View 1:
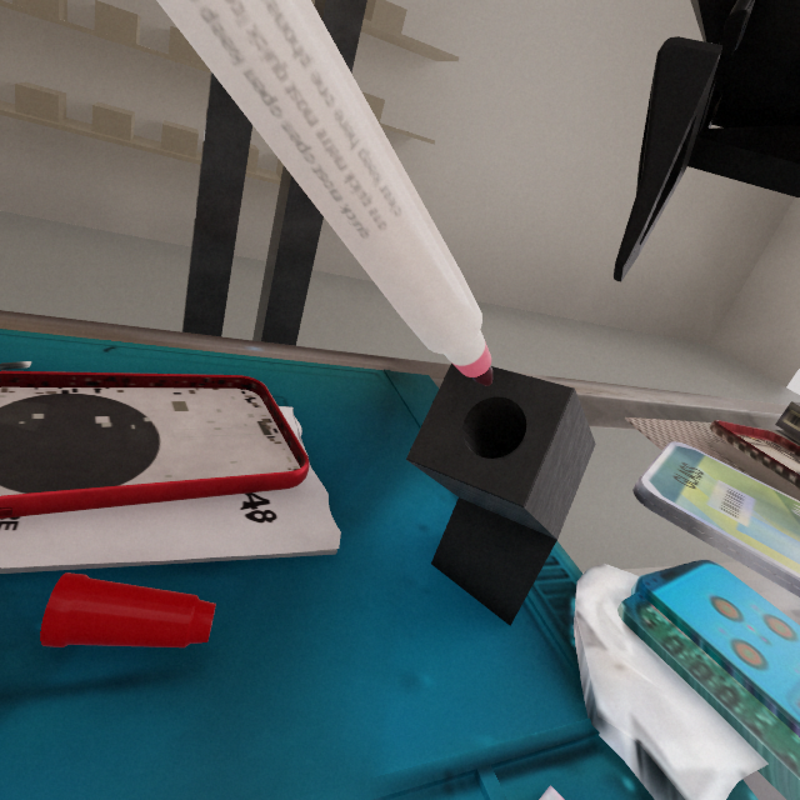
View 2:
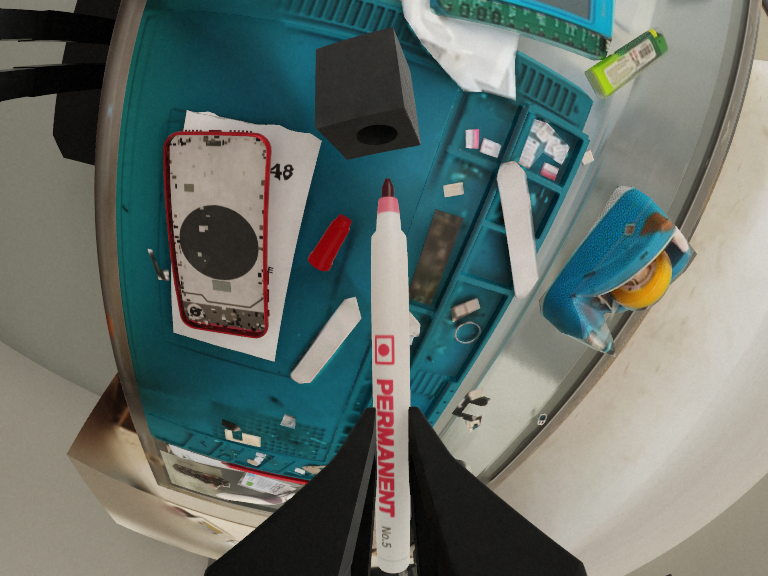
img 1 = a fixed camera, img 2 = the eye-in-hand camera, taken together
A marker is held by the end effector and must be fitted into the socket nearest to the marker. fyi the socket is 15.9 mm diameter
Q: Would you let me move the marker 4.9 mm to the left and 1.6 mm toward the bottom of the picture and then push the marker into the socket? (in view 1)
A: No. Swing the marker's rear end 4.0 degrees toward the bottom of the picture, pivoting on its leading end. Then make that move, and guide it straight in.

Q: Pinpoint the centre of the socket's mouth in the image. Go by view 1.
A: x=493, y=427

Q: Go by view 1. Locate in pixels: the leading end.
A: x=488, y=382

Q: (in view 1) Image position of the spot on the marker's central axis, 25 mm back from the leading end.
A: x=444, y=315

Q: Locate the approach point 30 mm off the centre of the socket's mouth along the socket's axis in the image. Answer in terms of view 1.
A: x=451, y=374

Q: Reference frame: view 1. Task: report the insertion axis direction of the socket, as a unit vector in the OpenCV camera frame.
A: [0.42, 0.39, 0.82]

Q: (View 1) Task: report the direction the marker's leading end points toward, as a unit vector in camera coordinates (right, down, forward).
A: [0.44, 0.44, 0.78]

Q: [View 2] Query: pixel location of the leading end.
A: x=387, y=178

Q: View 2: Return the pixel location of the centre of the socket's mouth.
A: x=377, y=135

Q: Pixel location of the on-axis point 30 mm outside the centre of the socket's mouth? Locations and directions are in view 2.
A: x=383, y=207

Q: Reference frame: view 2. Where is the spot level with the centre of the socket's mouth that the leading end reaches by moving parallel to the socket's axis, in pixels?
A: x=383, y=129

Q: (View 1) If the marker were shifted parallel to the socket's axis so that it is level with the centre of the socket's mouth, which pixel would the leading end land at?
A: x=512, y=417
